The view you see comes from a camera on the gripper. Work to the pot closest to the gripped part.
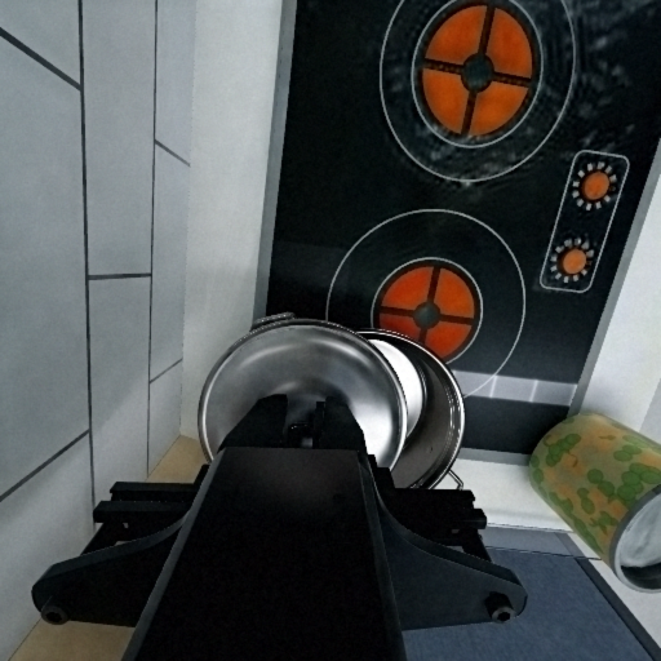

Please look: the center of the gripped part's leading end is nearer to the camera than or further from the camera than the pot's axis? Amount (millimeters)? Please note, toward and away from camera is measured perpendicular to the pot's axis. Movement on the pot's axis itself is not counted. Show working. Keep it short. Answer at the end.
Leading end at [304, 422], pot at [362, 431]
Gap along the axis ≈ 8.7 mm
Pushed straight in, it lands at [304, 412]
Its miss has a component of 24.2 px nearer to the camera
Scale that way ≈ 1.94 px/mm
Offset = 24.2 / 1.94 = 12.5 mm
Answer: Nearer, 12.5 mm
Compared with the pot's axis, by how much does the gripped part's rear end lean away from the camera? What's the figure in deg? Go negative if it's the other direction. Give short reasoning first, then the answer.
If it were straight, the gripped part would be seen about 29° from end-on
It's seen about 24° from end-on
Its rear end leans 29 - 24 = 5° nearer to the camera, so its leading end points further from the camera
Answer: -5
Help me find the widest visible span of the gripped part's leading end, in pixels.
209 px
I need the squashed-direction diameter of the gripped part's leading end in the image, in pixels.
198 px
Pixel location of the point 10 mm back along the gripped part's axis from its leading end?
[302, 432]
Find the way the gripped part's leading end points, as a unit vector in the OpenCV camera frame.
[-0.03, -0.13, 0.99]
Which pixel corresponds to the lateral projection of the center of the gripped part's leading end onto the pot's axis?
[364, 441]
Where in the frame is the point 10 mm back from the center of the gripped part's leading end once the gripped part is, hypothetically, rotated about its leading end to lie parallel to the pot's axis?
[302, 434]
